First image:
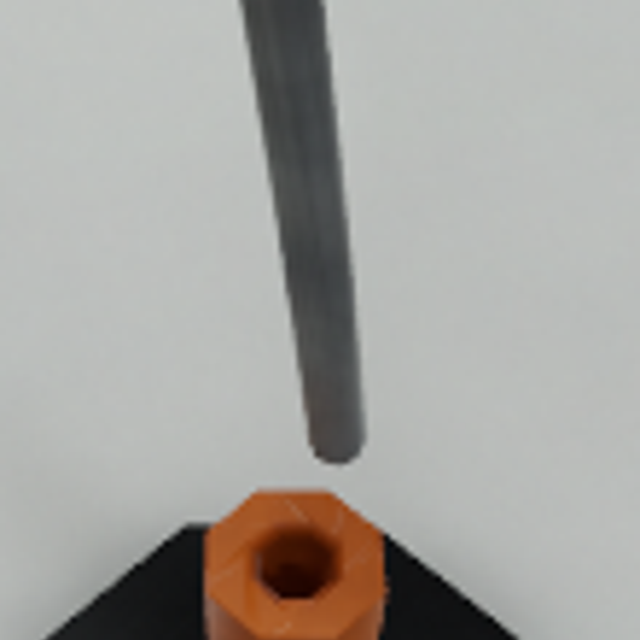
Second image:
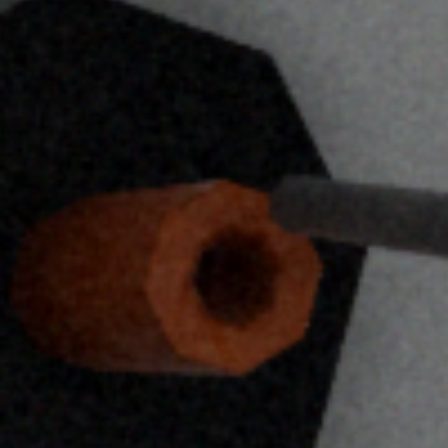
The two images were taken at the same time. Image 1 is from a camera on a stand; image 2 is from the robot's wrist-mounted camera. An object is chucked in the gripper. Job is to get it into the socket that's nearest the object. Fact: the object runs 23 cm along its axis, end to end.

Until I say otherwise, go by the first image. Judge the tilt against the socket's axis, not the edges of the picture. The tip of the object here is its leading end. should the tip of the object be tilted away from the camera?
no
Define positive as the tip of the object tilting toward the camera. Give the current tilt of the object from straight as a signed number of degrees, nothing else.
-3
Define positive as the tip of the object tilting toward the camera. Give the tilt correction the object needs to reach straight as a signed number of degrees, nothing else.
3
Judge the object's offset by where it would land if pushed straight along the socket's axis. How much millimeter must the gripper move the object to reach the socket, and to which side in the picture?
3.9 mm to the left
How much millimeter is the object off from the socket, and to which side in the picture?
3.9 mm to the right
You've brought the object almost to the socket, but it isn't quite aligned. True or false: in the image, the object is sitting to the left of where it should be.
False
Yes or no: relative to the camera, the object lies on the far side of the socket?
Yes
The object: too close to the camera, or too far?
Too far
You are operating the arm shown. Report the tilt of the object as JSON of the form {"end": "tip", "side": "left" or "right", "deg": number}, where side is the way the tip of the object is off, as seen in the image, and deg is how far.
{"end": "tip", "side": "right", "deg": 7}
